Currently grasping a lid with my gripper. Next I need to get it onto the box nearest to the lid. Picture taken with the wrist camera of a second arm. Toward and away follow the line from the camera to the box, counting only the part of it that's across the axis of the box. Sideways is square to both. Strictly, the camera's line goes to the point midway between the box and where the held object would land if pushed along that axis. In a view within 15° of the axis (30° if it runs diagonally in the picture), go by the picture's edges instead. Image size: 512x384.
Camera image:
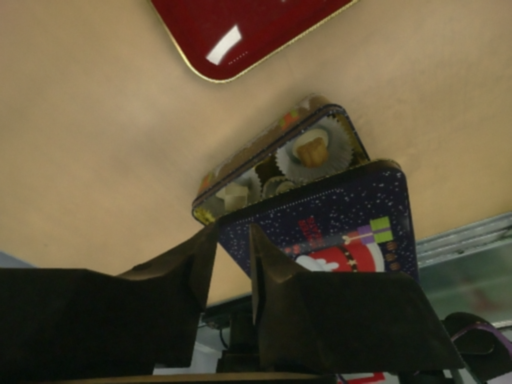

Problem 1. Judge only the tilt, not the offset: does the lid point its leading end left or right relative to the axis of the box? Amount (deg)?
right, 6°
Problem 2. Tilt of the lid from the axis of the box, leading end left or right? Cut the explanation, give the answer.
right
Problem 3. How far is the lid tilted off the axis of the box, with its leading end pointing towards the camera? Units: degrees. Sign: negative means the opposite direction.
-5
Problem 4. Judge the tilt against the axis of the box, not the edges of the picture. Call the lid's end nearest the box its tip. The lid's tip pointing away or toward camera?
away
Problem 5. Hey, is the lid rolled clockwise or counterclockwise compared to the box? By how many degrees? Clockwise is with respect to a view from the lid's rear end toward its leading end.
clockwise, 11°
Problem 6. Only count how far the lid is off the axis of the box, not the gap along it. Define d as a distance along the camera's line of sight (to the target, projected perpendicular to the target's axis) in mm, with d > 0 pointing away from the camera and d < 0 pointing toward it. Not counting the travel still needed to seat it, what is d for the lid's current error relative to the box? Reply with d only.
34.2
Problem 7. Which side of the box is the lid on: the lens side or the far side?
the far side
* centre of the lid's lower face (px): [318, 251]
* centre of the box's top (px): [300, 220]
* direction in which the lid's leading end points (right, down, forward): [0.09, -0.57, 0.82]
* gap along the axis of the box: 18.7 mm
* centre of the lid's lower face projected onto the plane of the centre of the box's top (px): [313, 237]
